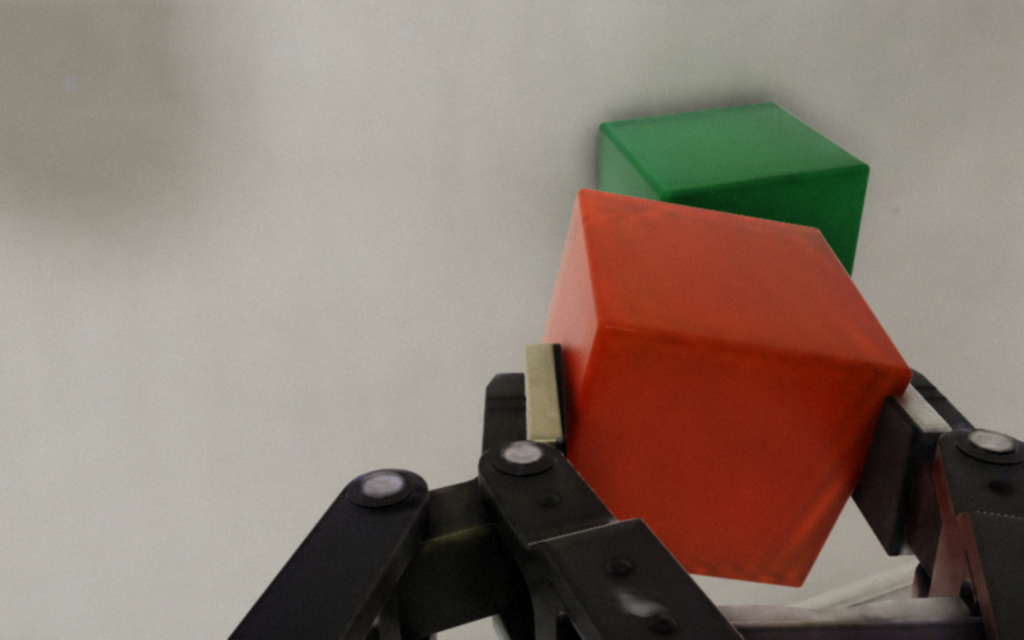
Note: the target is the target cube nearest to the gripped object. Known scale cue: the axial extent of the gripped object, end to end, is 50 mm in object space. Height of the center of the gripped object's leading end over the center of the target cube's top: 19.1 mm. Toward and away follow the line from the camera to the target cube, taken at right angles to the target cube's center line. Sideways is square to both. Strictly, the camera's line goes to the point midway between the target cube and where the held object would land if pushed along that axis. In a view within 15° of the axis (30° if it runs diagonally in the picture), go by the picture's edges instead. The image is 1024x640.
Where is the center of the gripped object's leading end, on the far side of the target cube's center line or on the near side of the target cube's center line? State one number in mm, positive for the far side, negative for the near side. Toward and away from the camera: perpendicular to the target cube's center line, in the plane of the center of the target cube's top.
-23.4
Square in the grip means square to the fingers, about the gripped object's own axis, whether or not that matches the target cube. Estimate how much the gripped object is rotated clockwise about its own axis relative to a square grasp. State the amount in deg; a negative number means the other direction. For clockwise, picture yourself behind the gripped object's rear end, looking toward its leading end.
12
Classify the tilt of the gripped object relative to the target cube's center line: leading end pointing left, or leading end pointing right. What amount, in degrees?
10° right
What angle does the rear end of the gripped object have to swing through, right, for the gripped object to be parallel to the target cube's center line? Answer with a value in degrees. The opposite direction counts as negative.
10
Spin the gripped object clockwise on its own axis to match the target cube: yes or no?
No
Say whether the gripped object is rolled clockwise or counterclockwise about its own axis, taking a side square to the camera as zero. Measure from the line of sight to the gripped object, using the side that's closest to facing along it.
Clockwise
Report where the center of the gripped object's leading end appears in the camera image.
[666, 311]
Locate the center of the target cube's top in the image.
[759, 275]
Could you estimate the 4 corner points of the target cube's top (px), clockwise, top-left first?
[661, 194], [874, 164], [843, 344], [654, 376]
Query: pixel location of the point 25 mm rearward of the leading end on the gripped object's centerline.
[686, 381]
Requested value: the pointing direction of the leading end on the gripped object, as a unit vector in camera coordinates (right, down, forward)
[0.00, -0.53, 0.85]
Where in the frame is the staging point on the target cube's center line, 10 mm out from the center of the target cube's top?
[778, 295]
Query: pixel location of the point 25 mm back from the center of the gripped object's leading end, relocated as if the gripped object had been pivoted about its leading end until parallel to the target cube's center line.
[713, 377]
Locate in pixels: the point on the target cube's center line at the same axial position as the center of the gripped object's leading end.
[797, 316]
